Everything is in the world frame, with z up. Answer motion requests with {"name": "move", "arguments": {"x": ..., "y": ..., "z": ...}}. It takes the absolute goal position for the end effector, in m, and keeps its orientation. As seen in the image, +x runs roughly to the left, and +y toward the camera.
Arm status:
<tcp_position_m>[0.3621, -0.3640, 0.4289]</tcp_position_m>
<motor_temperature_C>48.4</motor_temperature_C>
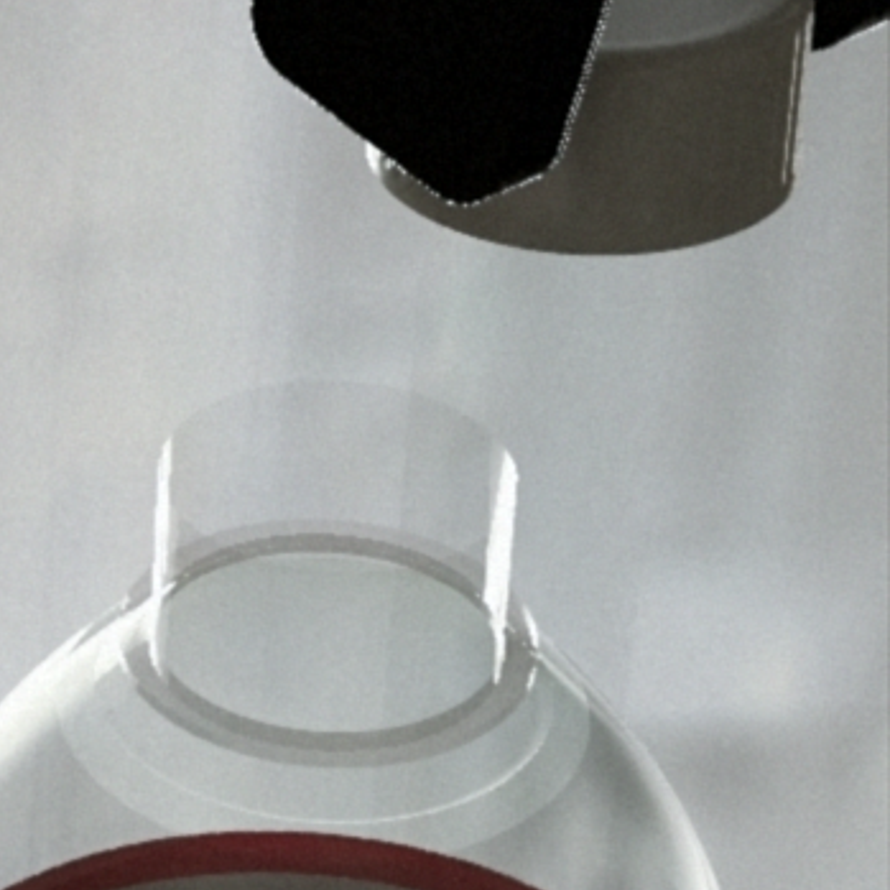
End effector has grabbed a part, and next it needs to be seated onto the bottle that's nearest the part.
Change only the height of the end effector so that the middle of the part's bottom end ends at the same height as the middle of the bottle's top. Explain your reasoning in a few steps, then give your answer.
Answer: Now at [0.3621, -0.3640, 0.4289]
Move by [0.0000, 0.0000, -0.0367]
x: 0.3621 + 0.0000 = 0.3621
y: -0.3640 + 0.0000 = -0.3640
z: 0.4289 - 0.0367 = 0.3922
Answer: {"name": "move", "arguments": {"x": 0.3621, "y": -0.3640, "z": 0.3922}}
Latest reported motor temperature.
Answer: 48.4 C
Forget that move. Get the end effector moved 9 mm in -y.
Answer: {"name": "move", "arguments": {"x": 0.3621, "y": -0.3730, "z": 0.4289}}
